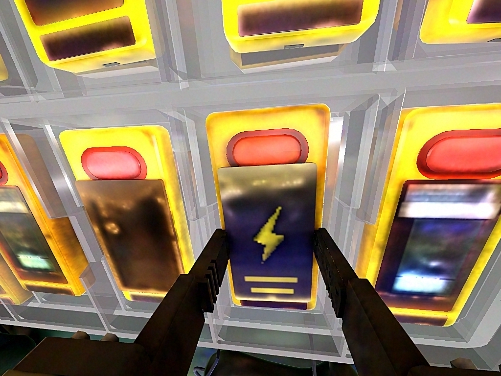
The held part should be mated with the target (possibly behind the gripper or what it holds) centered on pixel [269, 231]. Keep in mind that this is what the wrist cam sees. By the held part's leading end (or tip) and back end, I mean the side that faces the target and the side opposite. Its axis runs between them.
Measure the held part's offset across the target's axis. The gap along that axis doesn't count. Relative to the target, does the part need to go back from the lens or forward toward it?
Forward toward the lens, 4.6 mm.
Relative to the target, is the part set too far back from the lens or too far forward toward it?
Too far back from the lens, 4.6 mm.
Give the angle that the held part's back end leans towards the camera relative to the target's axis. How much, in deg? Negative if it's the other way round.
1
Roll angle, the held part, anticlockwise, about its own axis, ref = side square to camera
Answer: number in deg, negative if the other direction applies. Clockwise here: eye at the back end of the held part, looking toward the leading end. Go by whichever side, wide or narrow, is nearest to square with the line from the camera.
2
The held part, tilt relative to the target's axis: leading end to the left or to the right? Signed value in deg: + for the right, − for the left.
-1
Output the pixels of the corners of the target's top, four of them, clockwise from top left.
[202, 113], [332, 102], [315, 312], [232, 306]
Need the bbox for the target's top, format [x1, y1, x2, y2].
[202, 102, 332, 312]
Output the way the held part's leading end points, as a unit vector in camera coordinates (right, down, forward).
[0.10, -0.33, 0.94]
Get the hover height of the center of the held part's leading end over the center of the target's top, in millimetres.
2.9
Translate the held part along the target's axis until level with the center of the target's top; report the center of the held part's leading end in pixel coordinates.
[269, 237]
